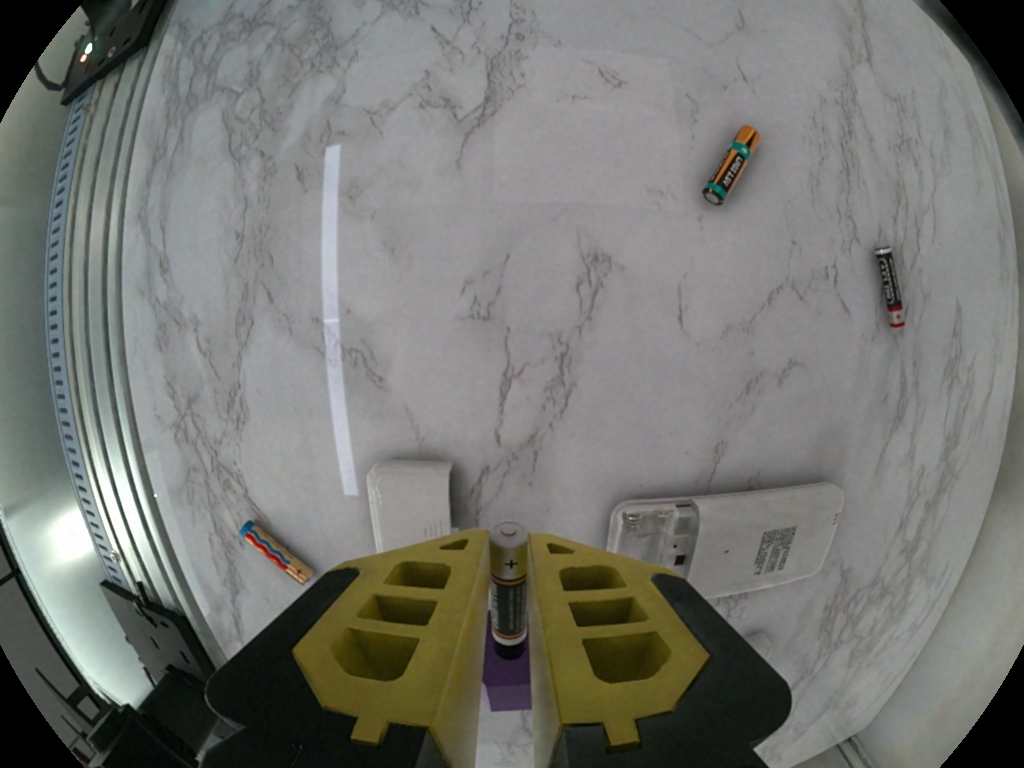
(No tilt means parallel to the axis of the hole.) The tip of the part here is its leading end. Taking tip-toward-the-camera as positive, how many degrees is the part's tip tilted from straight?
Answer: 10.8 degrees

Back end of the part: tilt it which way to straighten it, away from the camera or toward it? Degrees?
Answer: Toward the camera, 10.8°

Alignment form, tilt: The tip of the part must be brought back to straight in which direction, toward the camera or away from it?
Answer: The tip must be brought back 10.8° away from the camera.

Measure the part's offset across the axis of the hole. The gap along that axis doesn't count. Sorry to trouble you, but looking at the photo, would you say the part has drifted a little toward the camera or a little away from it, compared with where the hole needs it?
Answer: toward

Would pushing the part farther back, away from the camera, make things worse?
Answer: No

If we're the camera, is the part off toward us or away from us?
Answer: toward us
